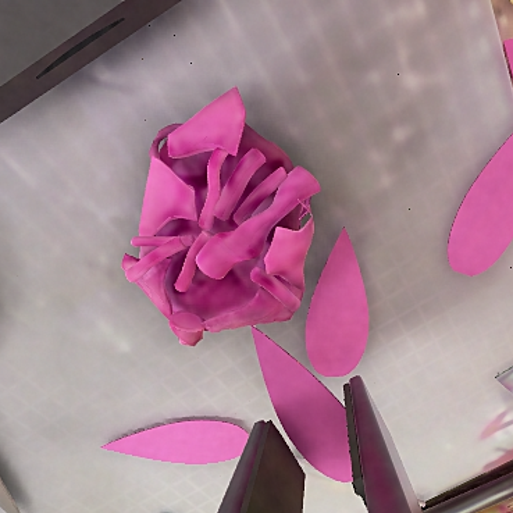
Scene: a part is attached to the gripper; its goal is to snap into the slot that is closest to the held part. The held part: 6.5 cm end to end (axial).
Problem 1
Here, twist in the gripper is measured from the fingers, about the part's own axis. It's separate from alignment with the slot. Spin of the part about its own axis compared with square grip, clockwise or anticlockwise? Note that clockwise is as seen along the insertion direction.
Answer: anticlockwise
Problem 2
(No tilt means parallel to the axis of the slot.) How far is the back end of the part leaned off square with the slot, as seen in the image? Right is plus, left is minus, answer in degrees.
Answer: 1.5°
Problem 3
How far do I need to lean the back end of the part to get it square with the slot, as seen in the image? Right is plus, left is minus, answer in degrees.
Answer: -1.5°
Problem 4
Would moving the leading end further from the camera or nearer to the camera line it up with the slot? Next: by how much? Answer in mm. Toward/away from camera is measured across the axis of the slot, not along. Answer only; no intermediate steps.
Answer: 0 mm
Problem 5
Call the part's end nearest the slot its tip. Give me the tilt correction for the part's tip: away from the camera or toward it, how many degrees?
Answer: Away from the camera, 5.2°
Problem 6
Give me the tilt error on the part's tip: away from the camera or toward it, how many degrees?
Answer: Toward the camera, 5.2°
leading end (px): (251, 325)
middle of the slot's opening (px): (78, 47)
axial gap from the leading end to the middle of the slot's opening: 78 mm
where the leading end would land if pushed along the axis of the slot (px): (79, 48)
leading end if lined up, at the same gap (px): (250, 325)
